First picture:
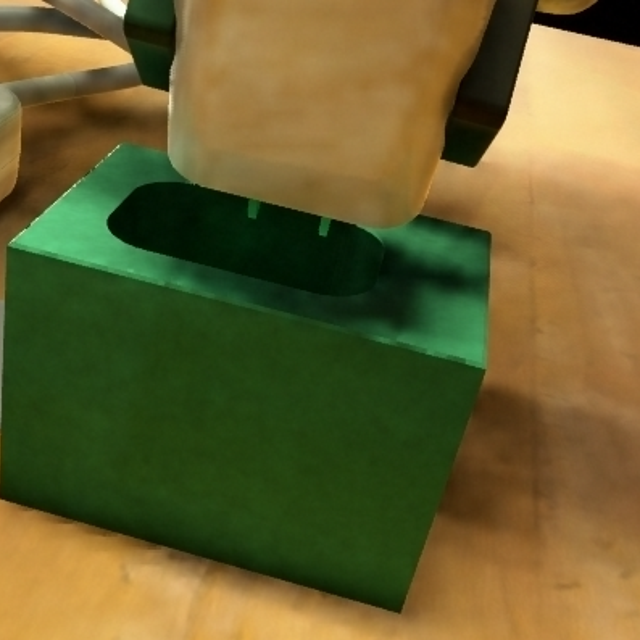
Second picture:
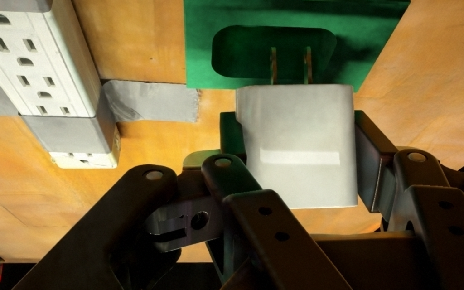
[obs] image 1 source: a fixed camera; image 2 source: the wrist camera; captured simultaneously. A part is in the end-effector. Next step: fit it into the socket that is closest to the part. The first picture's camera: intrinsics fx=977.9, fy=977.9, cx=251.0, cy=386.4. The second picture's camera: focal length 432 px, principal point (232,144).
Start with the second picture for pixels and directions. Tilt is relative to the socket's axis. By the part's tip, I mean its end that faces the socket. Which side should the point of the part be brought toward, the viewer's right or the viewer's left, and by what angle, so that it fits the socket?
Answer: The viewer's left, 3.1°
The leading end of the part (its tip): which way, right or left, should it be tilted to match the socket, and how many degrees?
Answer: Left, 3.1°
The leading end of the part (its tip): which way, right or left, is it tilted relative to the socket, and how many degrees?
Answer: Right, 3.1°
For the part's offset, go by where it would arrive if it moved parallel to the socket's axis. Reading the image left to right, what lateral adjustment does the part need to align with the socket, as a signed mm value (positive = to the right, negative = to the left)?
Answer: -6.8 mm
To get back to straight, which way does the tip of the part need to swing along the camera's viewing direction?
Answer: Away from the camera
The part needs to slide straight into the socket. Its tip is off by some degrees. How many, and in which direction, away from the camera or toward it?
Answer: 23.4 degrees, toward the camera.
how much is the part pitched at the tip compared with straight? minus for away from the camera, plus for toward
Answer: +23.4°
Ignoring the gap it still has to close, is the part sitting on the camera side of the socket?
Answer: Yes
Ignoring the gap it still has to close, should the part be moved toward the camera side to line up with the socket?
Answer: No
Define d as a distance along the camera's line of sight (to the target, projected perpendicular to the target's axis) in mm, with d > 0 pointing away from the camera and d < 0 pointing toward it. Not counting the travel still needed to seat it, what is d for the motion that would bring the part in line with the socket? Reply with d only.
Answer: 5.2
